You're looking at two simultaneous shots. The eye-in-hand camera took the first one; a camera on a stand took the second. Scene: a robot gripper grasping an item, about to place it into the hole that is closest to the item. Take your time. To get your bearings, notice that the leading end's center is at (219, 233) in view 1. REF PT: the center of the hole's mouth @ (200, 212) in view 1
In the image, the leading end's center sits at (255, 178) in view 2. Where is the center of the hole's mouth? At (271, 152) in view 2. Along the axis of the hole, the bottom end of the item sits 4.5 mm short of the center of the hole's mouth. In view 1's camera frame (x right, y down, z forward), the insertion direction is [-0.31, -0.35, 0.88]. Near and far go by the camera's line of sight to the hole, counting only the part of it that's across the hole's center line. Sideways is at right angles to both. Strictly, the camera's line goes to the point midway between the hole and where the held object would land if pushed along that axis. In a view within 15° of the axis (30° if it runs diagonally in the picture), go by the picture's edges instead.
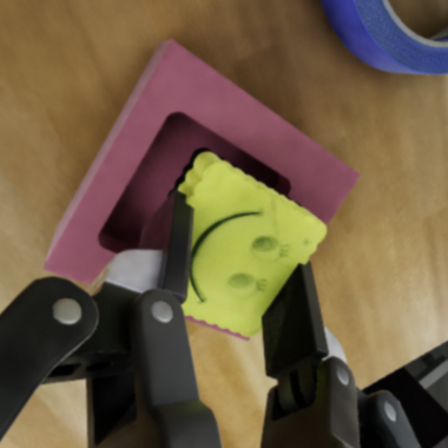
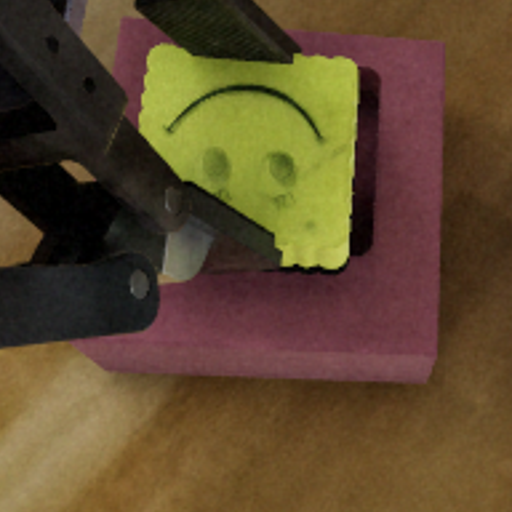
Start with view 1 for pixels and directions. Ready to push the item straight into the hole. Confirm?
Not yet. Shift the item 2 mm left and 10 mm closer to the camera. Then guide it straight in.
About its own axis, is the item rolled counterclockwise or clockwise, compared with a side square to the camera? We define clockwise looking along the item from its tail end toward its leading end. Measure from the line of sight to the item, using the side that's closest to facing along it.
Counterclockwise
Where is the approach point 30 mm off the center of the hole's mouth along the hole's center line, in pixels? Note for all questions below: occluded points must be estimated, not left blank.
(219, 246)
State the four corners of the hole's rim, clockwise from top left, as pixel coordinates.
(172, 106), (295, 183), (221, 296), (92, 244)
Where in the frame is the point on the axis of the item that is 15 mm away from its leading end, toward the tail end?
(230, 251)
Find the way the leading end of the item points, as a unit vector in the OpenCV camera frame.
[-0.32, -0.36, 0.88]
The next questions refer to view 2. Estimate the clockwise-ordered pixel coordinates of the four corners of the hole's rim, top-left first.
(175, 52), (382, 68), (371, 257), (148, 246)
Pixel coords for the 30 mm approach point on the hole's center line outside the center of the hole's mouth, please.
(260, 98)
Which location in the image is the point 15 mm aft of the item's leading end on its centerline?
(248, 154)
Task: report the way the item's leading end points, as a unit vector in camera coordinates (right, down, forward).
[-0.12, 0.32, 0.94]
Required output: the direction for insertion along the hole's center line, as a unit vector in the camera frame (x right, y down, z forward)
[-0.12, 0.33, 0.94]
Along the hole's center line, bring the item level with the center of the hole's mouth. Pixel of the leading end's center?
(256, 185)
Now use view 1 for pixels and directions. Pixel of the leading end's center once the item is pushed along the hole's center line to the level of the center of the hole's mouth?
(217, 228)
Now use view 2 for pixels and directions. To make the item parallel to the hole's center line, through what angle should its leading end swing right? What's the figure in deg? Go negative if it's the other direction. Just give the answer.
0
